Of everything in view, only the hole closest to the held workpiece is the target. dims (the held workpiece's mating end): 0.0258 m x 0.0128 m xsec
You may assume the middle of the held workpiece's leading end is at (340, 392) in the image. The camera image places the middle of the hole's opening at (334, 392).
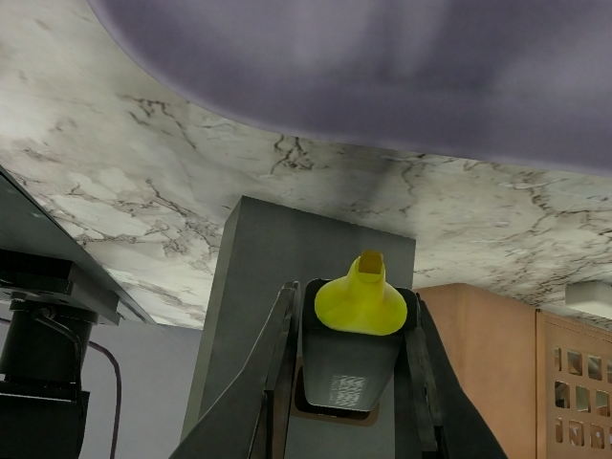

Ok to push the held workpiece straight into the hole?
Not yet. Tilt the held workpiece's rear end 16° down in the image and 19° farther from the camera, pivoting on its leading end. Then guide it straight in.
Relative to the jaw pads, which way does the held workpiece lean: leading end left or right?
Left
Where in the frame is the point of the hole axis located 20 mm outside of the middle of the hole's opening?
(356, 393)
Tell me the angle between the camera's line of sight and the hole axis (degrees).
21°
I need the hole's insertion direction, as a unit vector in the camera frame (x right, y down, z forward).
[-0.31, 0.26, 0.91]
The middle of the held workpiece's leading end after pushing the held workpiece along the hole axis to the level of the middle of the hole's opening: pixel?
(334, 391)
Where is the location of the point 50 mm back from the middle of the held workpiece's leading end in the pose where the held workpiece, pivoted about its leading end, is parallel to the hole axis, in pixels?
(409, 397)
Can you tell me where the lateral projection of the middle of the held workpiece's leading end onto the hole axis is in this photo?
(340, 392)
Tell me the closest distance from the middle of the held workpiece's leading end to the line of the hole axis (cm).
0.0 cm
